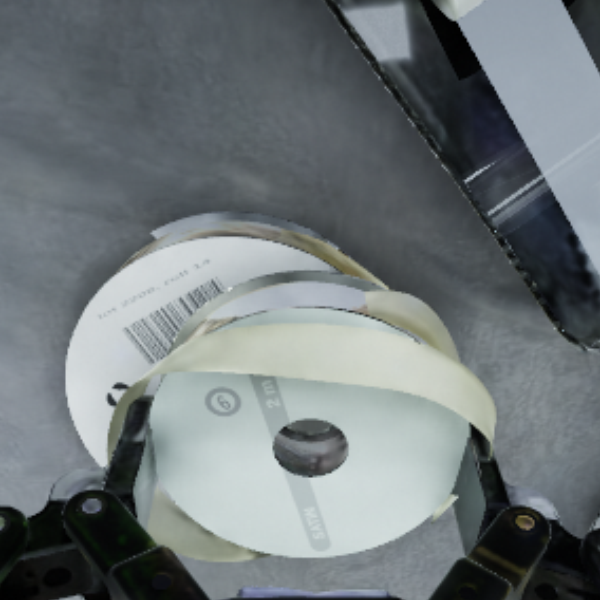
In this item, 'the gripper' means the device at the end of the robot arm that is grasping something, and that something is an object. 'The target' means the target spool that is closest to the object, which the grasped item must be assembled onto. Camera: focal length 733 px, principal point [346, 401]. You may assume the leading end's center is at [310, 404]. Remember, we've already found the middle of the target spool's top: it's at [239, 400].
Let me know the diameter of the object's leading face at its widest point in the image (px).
297
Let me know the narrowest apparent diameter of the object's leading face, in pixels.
239
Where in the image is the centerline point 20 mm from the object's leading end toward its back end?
[310, 449]
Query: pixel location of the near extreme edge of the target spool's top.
[229, 236]
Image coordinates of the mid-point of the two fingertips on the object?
[310, 409]
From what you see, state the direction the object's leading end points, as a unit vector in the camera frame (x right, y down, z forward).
[-0.04, -0.58, 0.81]
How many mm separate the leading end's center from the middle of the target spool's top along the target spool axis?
10.8 mm
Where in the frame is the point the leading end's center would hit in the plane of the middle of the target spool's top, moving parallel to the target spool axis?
[308, 384]
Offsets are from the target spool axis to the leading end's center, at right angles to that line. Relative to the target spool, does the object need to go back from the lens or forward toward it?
Back from the lens, 4.7 mm.
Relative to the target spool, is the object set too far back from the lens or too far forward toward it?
Too far forward toward the lens, 4.7 mm.
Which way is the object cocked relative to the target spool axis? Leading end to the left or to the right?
Right
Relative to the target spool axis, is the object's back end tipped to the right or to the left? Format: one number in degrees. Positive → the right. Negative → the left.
-3
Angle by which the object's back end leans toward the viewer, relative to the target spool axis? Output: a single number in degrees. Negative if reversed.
-4
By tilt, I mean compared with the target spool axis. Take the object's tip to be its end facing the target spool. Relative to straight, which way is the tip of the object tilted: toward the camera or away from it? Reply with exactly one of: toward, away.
toward
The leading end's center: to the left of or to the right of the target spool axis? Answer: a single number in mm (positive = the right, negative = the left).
20.3
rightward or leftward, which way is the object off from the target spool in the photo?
rightward
